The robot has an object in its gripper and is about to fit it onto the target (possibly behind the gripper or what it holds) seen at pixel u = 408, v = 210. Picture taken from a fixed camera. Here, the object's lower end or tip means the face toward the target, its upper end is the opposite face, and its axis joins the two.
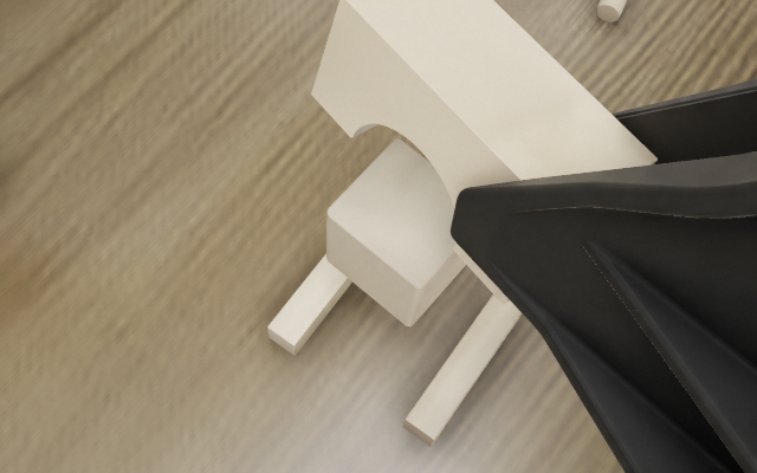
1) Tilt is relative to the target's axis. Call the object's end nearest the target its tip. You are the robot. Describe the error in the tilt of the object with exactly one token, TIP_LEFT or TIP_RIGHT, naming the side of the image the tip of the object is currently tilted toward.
TIP_LEFT
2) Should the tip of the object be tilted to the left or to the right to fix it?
The tip should be tilted to the right.
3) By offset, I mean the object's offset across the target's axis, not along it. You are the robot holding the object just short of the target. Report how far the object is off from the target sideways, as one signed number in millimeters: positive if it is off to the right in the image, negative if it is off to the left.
+7 mm
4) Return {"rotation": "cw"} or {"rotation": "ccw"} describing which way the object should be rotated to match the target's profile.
{"rotation": "ccw"}
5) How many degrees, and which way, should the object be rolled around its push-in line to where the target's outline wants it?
10° counterclockwise.
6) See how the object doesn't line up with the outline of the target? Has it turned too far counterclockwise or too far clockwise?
clockwise
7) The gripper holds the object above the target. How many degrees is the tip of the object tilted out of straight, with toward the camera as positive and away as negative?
+12°
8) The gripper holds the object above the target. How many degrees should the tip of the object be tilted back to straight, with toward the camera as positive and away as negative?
-12°
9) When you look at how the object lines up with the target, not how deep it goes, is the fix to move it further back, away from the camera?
Yes
